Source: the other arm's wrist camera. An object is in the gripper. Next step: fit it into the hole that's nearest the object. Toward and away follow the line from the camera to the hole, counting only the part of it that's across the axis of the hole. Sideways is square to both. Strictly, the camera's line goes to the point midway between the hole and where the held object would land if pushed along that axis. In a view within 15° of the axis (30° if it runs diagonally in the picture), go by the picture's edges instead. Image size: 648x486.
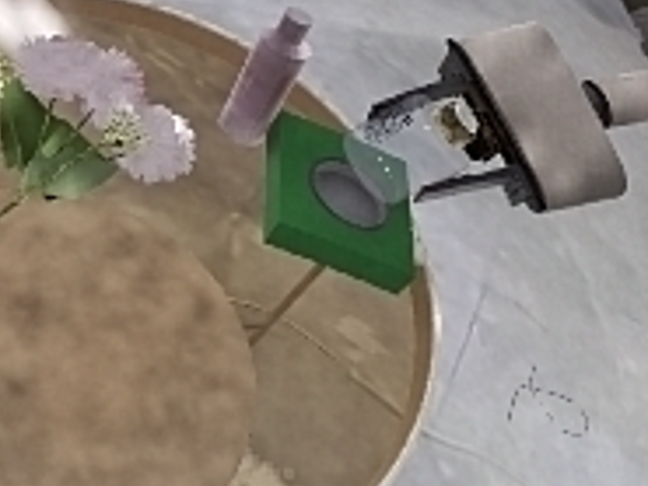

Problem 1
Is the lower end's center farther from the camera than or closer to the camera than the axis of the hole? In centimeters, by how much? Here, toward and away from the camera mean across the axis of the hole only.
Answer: Unclear from this view: probably between 0.90 cm closer and 1.20 cm farther. A closer look or another angle would help.
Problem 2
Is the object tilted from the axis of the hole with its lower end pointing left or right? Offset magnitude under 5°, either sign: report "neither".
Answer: Left
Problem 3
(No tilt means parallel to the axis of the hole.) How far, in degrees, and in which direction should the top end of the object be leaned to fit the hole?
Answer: 19° to the left
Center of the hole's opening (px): (350, 193)
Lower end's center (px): (369, 169)
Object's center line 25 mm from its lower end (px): (393, 156)
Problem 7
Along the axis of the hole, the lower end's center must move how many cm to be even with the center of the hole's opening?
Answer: Unclear at this size: about 0.00 to 7.10 cm. A closer look would settle it.
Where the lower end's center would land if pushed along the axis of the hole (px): (350, 193)
